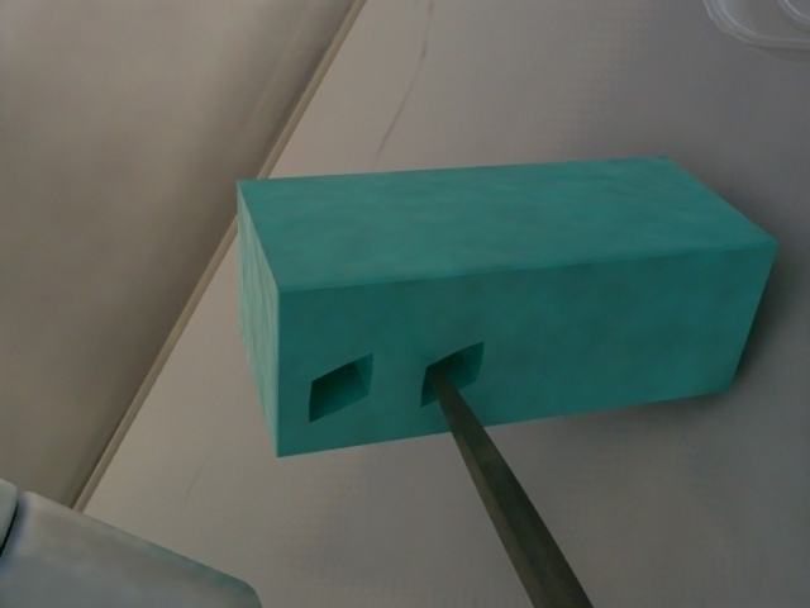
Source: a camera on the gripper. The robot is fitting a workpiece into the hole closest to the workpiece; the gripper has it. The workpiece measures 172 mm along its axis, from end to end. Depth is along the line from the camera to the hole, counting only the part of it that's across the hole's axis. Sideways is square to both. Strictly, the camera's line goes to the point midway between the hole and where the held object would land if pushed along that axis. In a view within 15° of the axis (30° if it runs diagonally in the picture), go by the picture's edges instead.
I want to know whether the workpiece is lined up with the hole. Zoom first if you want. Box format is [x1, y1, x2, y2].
[330, 310, 570, 550]
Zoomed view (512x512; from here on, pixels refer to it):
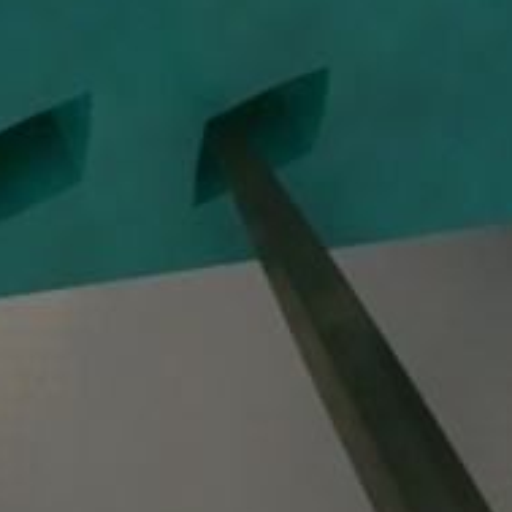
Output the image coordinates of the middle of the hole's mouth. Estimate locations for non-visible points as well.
[260, 136]
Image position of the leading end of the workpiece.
[220, 128]
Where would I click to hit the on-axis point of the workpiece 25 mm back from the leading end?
[368, 399]
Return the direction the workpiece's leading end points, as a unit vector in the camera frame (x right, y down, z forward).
[-0.33, -0.59, 0.74]
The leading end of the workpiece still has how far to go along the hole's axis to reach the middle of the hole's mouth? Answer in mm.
1 mm
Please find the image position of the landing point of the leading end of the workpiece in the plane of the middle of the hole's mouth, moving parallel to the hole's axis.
[216, 120]
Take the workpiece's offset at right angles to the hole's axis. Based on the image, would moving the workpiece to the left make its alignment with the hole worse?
Yes
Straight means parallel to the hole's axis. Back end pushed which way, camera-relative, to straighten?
Toward the camera.
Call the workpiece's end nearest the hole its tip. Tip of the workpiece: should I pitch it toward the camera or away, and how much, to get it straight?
Away, 4.7°
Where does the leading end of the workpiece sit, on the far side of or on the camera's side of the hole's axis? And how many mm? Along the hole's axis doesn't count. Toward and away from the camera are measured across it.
camera's side, 3 mm
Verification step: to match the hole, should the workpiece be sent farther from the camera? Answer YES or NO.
YES
